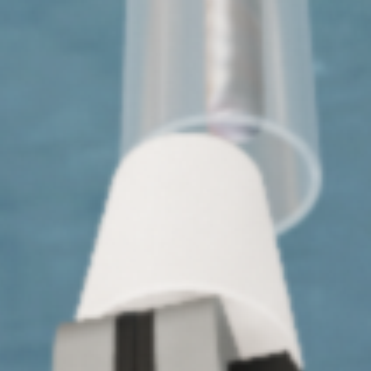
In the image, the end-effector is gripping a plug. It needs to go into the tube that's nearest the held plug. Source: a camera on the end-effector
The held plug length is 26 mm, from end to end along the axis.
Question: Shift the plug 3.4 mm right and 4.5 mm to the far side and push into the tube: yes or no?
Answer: No. Swing the plug's rear end 10° to the far side, pivoting on its leading end. Then make that move, and guide it straight in.
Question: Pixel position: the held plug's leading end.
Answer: (187, 188)
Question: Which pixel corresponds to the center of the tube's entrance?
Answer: (220, 185)
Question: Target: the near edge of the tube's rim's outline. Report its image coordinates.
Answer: (220, 124)
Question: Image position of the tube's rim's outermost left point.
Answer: (130, 187)
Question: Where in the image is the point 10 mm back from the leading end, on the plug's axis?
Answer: (186, 255)
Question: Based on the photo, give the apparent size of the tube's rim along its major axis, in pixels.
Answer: 175
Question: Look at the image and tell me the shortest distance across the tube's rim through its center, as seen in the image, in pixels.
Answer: 117
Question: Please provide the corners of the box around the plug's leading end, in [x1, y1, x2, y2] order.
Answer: [111, 127, 264, 246]
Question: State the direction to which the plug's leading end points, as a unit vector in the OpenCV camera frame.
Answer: [-0.02, -0.51, 0.86]
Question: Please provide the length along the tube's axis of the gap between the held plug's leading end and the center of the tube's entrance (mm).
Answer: 4.1
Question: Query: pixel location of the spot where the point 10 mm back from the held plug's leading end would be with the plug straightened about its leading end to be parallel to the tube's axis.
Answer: (188, 268)
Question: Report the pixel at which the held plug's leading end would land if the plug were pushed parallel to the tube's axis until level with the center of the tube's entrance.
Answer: (187, 157)
